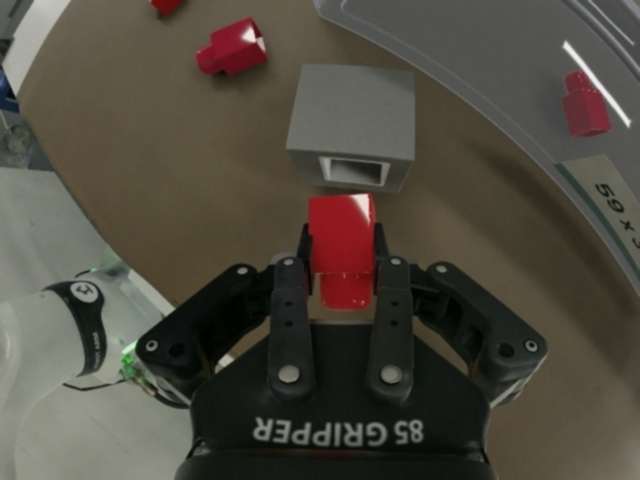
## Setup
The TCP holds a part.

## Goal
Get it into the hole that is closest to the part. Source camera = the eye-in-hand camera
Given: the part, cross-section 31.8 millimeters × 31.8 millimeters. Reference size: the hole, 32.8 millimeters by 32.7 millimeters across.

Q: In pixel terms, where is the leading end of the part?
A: (344, 203)
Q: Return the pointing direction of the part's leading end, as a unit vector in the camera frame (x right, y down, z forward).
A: [0.00, -0.99, 0.16]
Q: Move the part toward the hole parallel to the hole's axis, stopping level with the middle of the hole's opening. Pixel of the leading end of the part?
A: (348, 170)
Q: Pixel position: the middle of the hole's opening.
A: (354, 172)
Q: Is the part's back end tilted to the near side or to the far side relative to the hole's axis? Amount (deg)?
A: 2 deg to the near side
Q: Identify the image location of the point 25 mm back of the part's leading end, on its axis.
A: (345, 249)
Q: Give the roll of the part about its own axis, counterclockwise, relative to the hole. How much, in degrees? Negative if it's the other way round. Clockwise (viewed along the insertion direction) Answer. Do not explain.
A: 8
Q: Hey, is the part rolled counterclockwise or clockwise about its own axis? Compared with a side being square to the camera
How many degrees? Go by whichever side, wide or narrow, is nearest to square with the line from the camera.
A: 9 deg counterclockwise
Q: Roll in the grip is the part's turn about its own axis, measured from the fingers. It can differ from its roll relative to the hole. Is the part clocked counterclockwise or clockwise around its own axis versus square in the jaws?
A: Counterclockwise
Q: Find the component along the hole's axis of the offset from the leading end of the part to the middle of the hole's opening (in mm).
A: 20
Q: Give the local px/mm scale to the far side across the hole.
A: 0.6
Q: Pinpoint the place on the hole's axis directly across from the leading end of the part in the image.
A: (350, 205)
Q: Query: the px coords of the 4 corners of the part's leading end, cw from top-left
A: (308, 197), (371, 192), (375, 209), (323, 212)
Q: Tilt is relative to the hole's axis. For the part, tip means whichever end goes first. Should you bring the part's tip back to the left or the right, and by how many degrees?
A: The right, 8°
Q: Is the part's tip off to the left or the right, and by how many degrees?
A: The left, 8°
